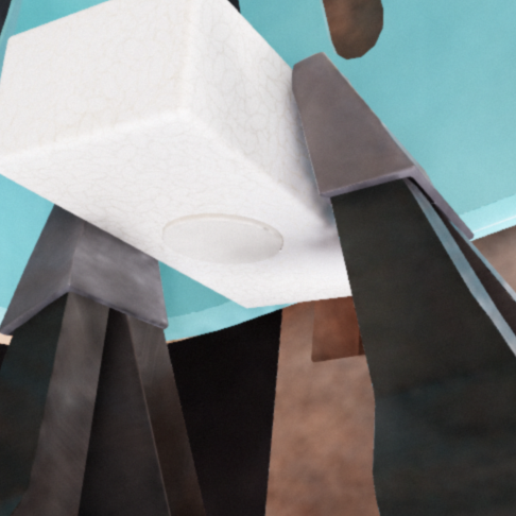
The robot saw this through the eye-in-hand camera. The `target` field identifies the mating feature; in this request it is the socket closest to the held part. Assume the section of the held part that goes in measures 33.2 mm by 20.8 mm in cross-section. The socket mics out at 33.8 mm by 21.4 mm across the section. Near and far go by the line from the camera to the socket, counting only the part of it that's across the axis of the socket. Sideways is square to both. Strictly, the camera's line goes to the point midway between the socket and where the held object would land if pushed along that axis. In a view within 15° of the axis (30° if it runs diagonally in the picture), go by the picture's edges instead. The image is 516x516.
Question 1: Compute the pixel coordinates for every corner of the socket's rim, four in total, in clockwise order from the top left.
(317, 272), (458, 240), (459, 340), (310, 362)

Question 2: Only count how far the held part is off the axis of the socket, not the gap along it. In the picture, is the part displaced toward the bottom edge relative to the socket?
No

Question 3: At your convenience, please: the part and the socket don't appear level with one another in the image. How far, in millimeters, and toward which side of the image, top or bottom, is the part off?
Toward the top, 2 mm

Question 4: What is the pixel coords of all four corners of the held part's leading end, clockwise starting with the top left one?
(251, 213), (403, 185), (404, 291), (245, 309)

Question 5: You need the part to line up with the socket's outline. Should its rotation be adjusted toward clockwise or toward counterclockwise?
It should be adjusted toward counterclockwise.

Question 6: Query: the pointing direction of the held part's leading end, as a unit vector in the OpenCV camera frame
[0.51, 0.33, 0.79]

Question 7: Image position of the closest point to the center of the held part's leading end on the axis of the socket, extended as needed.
(328, 264)

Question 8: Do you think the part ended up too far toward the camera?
No

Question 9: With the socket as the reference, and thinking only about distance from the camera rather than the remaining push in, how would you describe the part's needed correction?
Closer to the camera

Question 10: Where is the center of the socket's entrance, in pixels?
(382, 303)

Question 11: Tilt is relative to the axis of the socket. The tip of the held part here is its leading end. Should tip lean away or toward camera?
toward

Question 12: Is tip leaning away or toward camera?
away

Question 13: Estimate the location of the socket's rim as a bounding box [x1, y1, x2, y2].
[310, 240, 459, 362]

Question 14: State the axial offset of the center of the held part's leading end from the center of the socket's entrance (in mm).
20 mm

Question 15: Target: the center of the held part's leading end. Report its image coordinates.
(322, 249)

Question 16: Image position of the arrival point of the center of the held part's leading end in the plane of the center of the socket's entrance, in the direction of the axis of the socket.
(375, 289)

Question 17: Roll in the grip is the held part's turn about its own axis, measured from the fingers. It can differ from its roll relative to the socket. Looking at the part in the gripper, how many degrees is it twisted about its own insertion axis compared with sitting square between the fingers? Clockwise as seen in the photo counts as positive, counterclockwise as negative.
11.7°

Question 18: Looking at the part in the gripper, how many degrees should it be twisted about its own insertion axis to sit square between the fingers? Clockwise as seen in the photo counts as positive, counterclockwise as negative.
-11.7°
